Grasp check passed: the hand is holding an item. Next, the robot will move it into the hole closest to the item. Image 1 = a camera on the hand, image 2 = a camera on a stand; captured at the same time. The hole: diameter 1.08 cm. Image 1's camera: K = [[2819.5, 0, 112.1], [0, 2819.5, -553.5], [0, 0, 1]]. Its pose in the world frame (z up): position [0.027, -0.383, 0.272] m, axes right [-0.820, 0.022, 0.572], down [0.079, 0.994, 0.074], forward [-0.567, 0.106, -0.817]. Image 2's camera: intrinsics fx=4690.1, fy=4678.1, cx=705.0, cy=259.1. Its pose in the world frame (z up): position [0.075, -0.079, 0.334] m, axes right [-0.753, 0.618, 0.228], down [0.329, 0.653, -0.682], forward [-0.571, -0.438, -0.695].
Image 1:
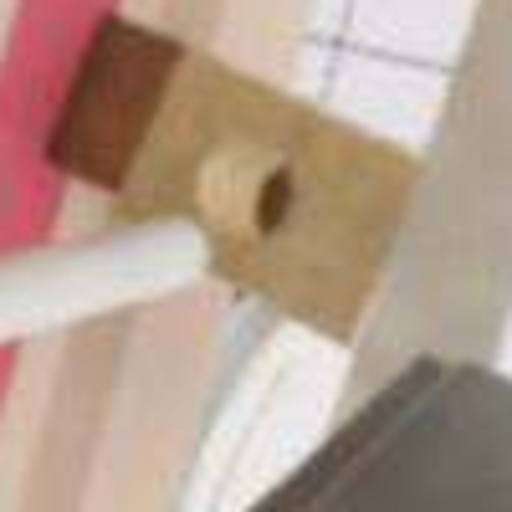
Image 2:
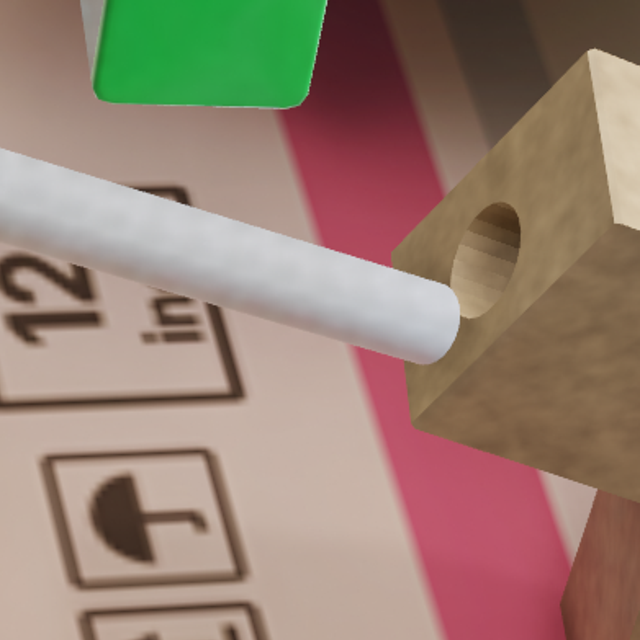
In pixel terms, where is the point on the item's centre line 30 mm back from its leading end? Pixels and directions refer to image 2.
[170, 246]
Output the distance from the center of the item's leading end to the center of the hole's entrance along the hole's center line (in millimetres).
5.9 mm
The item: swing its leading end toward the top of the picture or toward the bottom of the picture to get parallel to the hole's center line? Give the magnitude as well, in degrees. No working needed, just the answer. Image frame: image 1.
down, 11 degrees
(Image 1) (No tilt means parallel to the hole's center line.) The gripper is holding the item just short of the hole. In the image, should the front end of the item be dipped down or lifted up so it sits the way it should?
down
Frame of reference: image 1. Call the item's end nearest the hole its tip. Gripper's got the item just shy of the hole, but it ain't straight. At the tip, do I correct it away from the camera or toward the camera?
Toward
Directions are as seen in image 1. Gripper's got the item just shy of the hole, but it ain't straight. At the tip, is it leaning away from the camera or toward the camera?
Away
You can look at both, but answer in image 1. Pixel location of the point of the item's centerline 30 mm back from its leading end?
[50, 284]
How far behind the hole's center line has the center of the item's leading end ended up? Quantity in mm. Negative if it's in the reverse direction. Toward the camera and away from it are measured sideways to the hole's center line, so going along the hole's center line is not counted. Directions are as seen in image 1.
2.9
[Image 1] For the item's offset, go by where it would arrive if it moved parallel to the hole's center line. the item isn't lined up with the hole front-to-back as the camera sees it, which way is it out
back, away from the camera
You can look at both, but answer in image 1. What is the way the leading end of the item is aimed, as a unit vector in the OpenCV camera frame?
[0.41, 0.15, 0.90]
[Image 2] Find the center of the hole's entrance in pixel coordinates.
[485, 259]
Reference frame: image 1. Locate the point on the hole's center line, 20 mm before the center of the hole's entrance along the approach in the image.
[161, 162]
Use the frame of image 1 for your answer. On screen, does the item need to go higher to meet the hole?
Yes
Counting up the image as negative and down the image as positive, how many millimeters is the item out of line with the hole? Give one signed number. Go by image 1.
+8.0 mm
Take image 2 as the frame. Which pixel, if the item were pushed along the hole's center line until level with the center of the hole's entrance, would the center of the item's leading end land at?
[485, 343]
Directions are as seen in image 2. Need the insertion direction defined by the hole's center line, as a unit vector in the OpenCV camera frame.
[0.80, 0.29, 0.53]
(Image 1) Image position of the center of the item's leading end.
[174, 251]
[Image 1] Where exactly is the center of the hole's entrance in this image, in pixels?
[243, 190]
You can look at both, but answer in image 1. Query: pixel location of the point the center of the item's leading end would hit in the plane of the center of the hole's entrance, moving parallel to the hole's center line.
[198, 258]
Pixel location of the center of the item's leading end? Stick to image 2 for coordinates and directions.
[430, 323]
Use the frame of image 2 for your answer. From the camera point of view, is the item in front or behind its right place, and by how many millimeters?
In front, 5.0 mm
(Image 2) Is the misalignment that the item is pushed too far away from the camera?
No
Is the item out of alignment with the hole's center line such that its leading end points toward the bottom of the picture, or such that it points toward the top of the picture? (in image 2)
up
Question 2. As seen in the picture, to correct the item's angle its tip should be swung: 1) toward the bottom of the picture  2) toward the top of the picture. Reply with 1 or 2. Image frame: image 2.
1
